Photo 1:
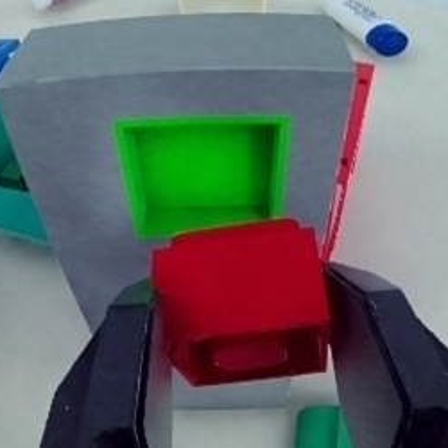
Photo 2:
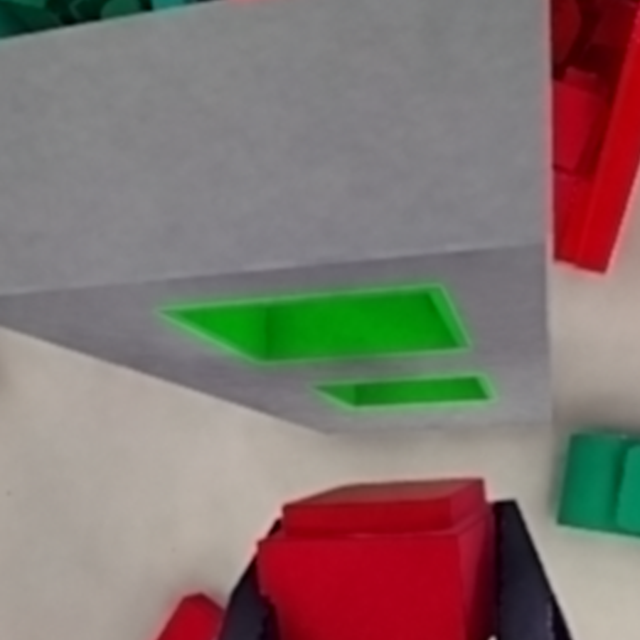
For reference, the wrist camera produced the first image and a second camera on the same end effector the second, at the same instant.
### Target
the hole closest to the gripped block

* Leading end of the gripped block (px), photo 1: (241, 257)
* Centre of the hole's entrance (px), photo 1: (204, 182)
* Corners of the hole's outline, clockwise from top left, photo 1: (122, 127), (280, 123), (271, 230), (143, 232)
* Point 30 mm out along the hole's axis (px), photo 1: (201, 277)
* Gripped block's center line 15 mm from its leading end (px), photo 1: (246, 321)
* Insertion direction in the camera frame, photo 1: [-0.02, -0.81, 0.59]
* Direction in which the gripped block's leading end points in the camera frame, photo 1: [-0.06, -0.89, 0.46]
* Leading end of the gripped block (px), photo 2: (387, 490)
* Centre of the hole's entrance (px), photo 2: (332, 332)
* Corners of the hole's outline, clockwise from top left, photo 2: (172, 312), (427, 290), (459, 347), (266, 360)
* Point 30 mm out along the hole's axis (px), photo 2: (336, 520)
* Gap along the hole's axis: 25.3 mm
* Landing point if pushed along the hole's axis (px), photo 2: (383, 327)
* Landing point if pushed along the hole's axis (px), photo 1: (238, 179)
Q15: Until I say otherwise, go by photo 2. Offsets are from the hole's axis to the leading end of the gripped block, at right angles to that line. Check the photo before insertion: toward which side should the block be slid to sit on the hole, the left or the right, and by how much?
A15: The left, 8.1 mm
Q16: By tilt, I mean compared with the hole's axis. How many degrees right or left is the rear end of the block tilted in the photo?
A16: 5° right.
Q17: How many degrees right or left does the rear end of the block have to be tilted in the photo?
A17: 5° left.
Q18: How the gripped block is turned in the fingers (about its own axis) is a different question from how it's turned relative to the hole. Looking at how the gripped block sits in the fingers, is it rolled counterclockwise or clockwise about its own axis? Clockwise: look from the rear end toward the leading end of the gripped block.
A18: Counterclockwise
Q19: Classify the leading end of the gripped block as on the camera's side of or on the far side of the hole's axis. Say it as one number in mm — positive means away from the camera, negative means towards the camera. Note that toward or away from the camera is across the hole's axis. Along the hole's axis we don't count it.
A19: -2.8
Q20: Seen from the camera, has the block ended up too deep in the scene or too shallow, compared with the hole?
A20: Too shallow
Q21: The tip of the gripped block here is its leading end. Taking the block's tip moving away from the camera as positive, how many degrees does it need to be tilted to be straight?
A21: 8°
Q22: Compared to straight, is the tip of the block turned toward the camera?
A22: Yes
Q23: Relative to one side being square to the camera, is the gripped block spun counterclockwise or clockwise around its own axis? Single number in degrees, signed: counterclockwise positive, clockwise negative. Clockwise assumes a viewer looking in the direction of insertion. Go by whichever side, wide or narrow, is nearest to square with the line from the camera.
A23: 22
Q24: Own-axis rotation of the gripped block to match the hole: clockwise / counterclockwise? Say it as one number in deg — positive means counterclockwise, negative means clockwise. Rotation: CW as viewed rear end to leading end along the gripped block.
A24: -10
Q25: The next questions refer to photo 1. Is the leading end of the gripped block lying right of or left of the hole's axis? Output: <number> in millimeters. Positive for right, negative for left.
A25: 8.5
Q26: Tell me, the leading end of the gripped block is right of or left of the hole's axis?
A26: Right
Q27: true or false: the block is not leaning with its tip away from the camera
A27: true
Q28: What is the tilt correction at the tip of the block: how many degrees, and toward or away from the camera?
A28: 9° away from the camera
